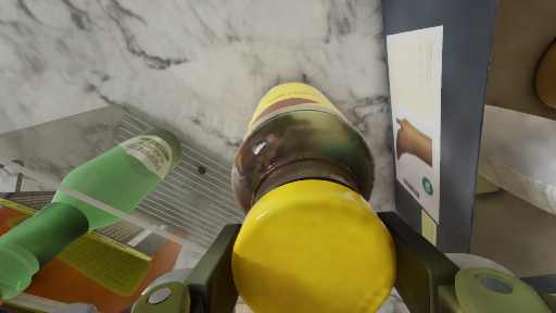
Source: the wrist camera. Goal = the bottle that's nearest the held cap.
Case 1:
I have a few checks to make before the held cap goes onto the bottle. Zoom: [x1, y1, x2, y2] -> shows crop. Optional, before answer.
[180, 63, 430, 313]
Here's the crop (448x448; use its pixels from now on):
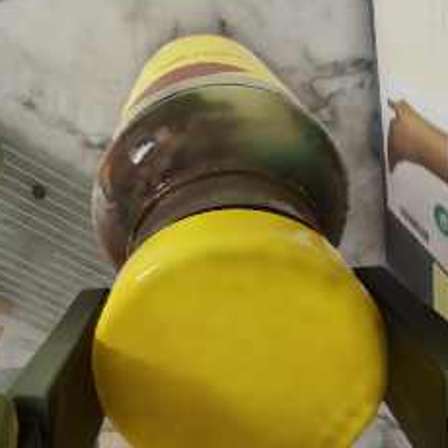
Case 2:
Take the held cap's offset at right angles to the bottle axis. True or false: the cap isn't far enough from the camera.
False
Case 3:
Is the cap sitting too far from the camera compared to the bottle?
Yes
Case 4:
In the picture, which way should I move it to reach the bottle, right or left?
right
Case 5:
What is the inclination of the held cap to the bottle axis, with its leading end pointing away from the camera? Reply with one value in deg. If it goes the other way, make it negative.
10
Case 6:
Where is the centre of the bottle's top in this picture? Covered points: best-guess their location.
[231, 294]
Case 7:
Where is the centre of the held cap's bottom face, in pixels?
[232, 327]
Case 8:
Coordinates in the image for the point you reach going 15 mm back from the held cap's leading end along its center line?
[239, 380]
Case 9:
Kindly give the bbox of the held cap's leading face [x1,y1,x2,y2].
[107, 209, 362, 426]
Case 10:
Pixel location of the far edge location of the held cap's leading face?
[247, 427]
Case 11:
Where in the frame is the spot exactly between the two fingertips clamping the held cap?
[230, 308]
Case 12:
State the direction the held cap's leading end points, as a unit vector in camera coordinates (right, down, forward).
[0.05, -0.26, 0.96]
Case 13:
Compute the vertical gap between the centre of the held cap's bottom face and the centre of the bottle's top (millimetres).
7 mm
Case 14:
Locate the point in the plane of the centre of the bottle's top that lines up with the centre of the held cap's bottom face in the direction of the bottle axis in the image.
[228, 305]
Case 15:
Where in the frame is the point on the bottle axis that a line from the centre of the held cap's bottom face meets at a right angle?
[234, 316]
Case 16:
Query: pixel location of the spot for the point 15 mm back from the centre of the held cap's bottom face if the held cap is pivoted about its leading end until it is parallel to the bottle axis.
[241, 390]
